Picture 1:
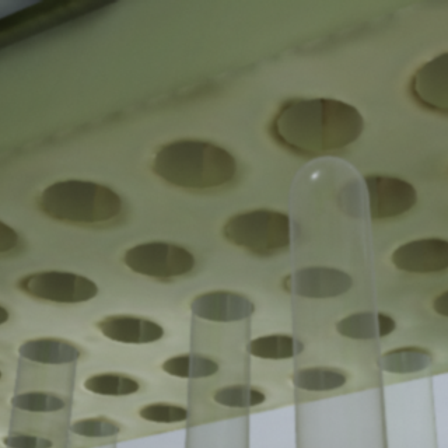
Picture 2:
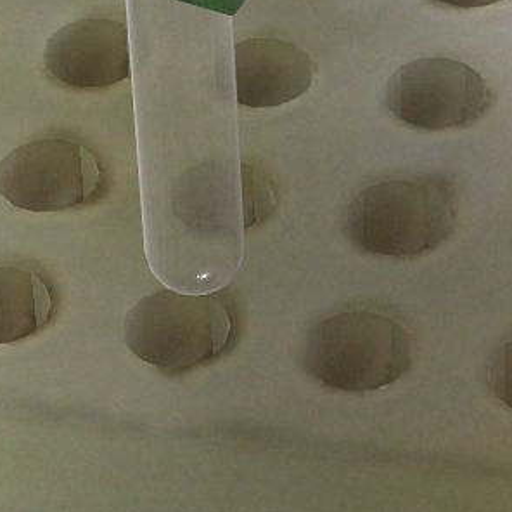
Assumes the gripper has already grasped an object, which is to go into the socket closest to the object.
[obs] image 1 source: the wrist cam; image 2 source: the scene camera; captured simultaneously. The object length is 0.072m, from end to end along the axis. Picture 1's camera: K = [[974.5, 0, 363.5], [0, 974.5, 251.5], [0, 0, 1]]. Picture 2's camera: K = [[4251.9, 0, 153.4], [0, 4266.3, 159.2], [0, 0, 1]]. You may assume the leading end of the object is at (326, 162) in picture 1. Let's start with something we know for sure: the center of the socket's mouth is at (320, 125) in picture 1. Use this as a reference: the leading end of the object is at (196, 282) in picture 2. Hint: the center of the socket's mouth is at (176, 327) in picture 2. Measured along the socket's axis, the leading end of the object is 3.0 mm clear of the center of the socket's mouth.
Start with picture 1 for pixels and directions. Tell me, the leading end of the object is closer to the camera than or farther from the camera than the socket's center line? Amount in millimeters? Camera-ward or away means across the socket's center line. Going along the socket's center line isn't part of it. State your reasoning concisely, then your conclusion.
Picture 1: leading end at (326, 162), socket at (320, 125)
Picture 2: leading end at (196, 282), socket at (176, 327)
Let g be the gap along the axis, d the offset away from picture 1's camera, and s the offset to the right in picture 1
s ≈ 0.7 mm
In picture 1 it looks 5.3 mm out along the axis: 0.8 g + 0.6 d = 5.3
In picture 2 it looks 2.7 mm across the axis (right is positive): 0.66 d - 0.75 s = 2.7
Solving: g = 3.0 mm, d = 4.9 mm
Answer: 4.9 mm farther

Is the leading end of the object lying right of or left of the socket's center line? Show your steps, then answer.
Leading end at (326, 162), socket at (320, 125)
Gap along the axis ≈ 3.0 mm
Pushed straight in, it lands at (326, 145)
Its miss has a component of 4.9 px right
Scale that way ≈ 6.97 px/mm
Offset = 4.9 / 6.97 = 0.7 mm
Answer: right

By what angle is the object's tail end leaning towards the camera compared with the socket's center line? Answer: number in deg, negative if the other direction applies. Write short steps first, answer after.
If it were straight, the object would be seen about 56° from end-on
It's seen about 57° from end-on
Its tail end leans 57 - 56 = 1° farther from the camera, so its leading end points closer to the camera
Answer: -1
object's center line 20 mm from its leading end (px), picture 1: (333, 287)
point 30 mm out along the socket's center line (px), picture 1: (325, 317)
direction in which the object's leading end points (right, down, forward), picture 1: [-0.06, -0.88, 0.46]
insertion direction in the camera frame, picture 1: [-0.04, -0.87, 0.49]
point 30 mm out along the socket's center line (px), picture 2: (163, 137)
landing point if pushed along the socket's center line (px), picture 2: (197, 300)
